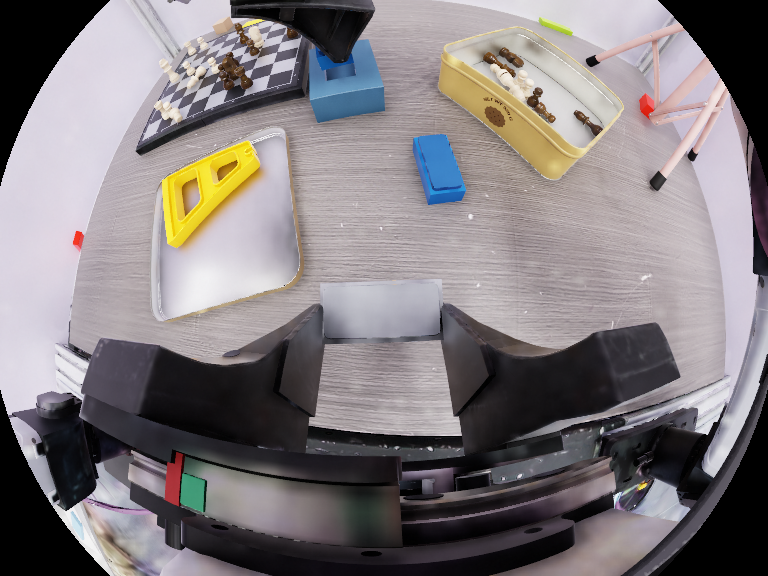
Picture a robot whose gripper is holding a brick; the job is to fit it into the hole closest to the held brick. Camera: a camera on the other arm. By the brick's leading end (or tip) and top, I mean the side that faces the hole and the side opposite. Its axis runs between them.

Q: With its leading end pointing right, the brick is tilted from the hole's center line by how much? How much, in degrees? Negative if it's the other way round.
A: 4

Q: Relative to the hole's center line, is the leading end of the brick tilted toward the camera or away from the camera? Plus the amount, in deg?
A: Away, 10 degrees

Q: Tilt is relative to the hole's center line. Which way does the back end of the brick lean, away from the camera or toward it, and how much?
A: Toward the camera, 10 degrees.

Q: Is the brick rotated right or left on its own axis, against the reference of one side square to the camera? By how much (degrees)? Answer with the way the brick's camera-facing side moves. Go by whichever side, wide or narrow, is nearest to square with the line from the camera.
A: Left, 4 degrees

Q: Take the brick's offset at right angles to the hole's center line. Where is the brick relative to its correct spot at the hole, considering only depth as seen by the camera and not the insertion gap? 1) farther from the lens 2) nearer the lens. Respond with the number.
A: 2
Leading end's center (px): (334, 48)
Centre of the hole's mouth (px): (338, 63)
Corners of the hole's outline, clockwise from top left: (323, 53), (350, 48), (356, 75), (325, 81)
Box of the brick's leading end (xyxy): [317, 28, 354, 70]
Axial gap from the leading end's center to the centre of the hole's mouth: 29.2 mm
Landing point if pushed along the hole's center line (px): (338, 68)
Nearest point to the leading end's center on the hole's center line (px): (334, 42)
